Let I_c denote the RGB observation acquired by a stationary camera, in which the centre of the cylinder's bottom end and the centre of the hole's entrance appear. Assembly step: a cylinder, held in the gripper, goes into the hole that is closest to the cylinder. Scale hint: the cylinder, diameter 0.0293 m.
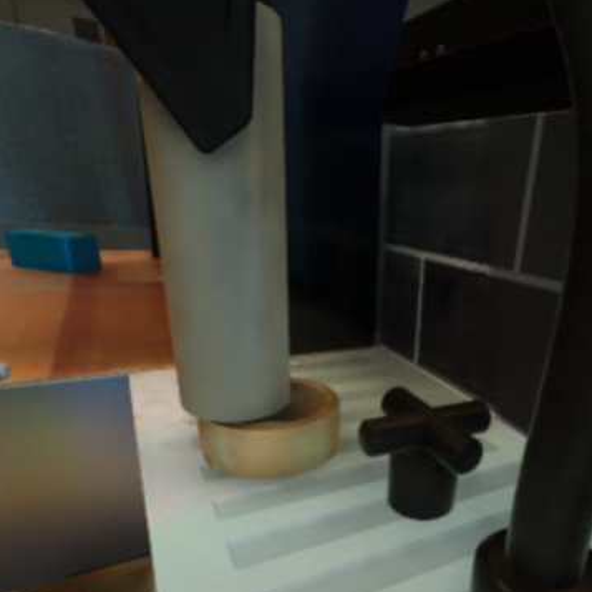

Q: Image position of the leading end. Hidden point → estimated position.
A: (237, 399)

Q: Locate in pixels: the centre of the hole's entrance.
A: (270, 399)

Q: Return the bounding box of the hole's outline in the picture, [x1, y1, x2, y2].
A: [212, 380, 325, 424]

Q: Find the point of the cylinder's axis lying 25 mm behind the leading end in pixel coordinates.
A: (230, 313)

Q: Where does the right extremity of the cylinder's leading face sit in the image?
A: (290, 397)

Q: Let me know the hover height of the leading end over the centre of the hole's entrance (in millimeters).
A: 1.4

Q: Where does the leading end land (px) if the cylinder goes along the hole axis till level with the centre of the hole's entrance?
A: (237, 404)

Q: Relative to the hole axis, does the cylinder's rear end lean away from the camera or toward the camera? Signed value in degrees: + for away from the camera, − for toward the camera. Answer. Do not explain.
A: -1
